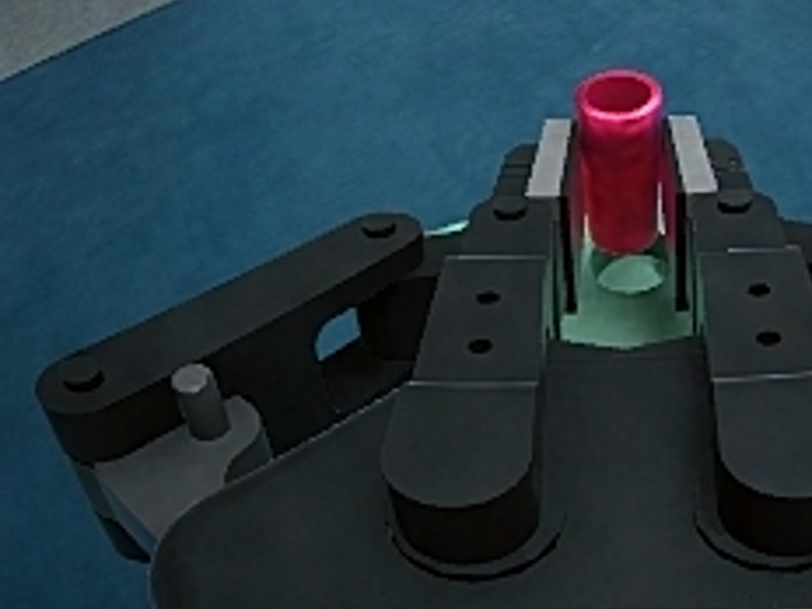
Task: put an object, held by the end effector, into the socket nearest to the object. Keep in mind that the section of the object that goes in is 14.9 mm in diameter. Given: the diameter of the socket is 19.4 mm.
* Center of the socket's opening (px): [632, 258]
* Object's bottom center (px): [623, 232]
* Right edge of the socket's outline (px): [675, 251]
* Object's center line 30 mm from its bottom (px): [619, 118]
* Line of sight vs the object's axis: 46 deg
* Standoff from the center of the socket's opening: 13.9 mm
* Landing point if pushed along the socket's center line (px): [630, 272]

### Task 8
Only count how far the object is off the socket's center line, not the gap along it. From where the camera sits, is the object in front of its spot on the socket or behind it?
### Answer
in front

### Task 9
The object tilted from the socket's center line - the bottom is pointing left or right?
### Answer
Left

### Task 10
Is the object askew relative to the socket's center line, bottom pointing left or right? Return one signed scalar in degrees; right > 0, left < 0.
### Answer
-5

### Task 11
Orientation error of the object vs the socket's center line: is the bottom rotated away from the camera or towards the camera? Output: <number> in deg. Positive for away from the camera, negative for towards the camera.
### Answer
-4

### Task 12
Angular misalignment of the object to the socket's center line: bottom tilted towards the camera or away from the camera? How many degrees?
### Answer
Towards, 4 deg
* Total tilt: 6 deg
